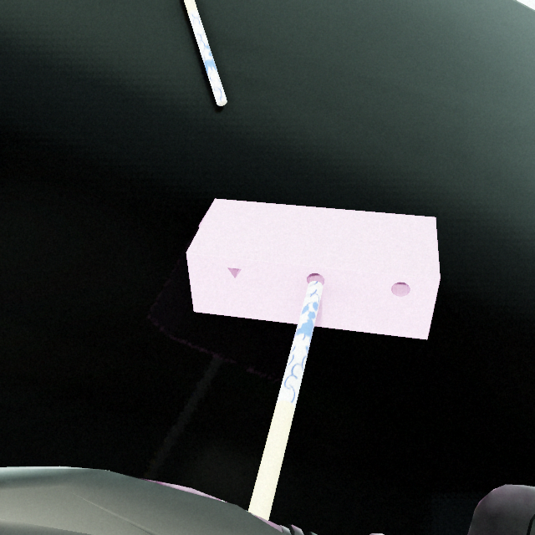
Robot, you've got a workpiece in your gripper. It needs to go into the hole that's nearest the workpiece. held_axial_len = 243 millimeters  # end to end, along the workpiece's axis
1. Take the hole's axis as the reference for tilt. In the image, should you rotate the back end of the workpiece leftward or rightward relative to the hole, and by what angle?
Rightward, 2°

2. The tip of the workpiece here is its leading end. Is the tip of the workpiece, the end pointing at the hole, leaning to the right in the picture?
Yes
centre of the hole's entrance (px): (315, 280)
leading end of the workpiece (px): (315, 285)
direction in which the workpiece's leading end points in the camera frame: [0.22, -0.59, 0.78]
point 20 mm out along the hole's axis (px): (310, 307)
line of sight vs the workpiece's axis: 39 deg
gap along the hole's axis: 1.2 mm
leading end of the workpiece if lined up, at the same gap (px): (315, 281)
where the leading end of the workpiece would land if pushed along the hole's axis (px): (316, 284)
